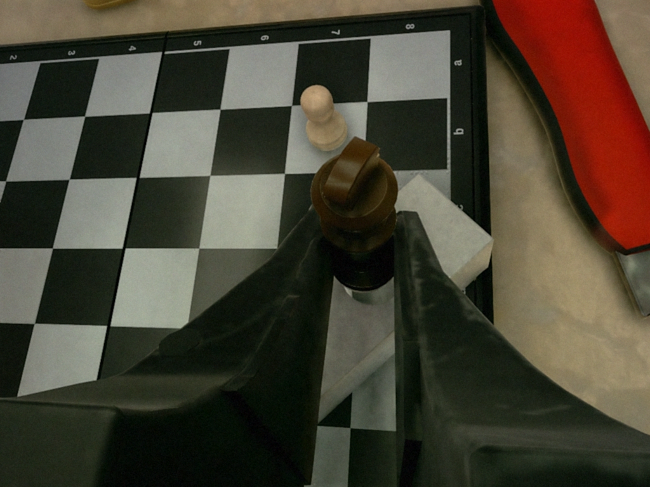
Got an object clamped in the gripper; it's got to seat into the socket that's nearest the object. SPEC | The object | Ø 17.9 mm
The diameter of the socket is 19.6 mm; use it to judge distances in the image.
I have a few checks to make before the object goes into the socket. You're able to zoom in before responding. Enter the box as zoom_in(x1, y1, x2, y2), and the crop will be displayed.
zoom_in(190, 90, 490, 390)
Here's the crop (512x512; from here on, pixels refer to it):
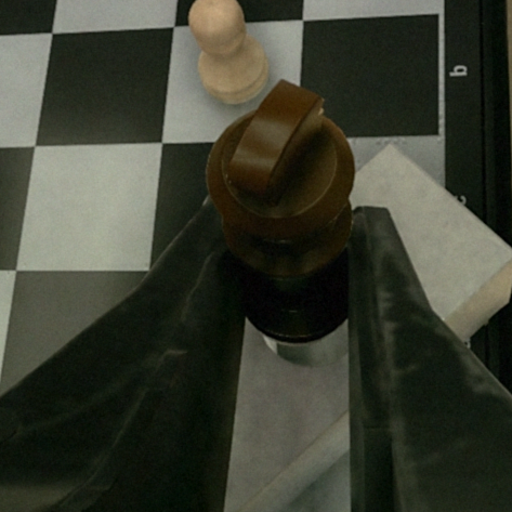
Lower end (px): (297,293)
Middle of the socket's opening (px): (312,313)
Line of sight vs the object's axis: 19 deg
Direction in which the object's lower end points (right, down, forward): [0.11, 0.35, 0.93]
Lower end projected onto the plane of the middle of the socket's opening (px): (317,340)
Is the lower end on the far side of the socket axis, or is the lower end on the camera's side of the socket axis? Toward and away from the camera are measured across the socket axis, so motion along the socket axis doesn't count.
Camera's side
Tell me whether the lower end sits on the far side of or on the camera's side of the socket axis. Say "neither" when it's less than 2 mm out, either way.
Camera's side
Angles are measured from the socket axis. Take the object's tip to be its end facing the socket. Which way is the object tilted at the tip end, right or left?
Left
